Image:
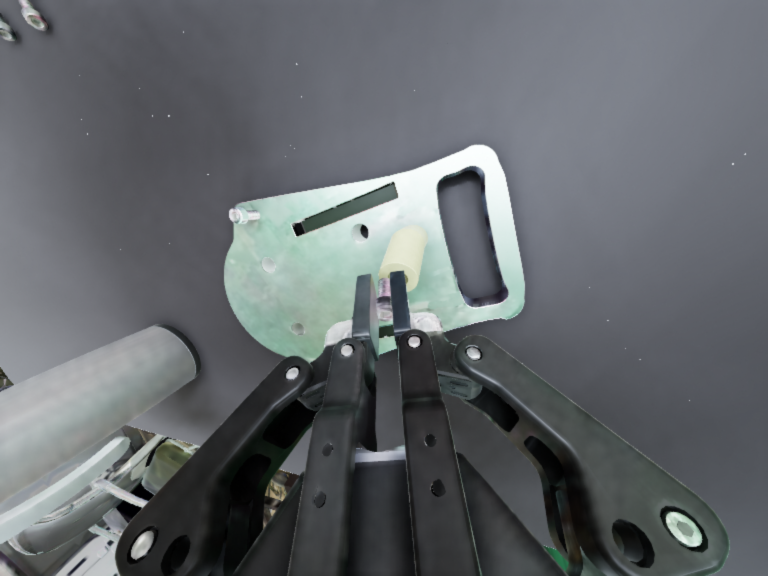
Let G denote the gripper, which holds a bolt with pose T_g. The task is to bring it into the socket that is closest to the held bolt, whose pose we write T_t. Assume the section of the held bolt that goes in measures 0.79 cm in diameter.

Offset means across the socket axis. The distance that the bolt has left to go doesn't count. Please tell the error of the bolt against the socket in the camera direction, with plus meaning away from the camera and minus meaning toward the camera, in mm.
+4 mm

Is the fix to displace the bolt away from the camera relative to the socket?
No

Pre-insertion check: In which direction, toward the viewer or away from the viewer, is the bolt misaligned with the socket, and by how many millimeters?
Away from the viewer, 4 mm

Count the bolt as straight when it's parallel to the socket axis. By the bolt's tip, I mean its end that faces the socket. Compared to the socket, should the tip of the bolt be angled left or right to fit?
Right.

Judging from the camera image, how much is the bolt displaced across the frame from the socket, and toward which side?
6 mm toward the left

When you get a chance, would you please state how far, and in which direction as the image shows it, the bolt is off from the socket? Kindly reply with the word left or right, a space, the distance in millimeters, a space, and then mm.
left 6 mm

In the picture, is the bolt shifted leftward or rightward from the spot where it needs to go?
It's shifted leftward.

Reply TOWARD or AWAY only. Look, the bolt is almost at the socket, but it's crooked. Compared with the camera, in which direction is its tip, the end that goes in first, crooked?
AWAY

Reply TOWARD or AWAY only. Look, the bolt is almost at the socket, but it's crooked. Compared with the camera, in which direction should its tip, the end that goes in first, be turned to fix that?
TOWARD
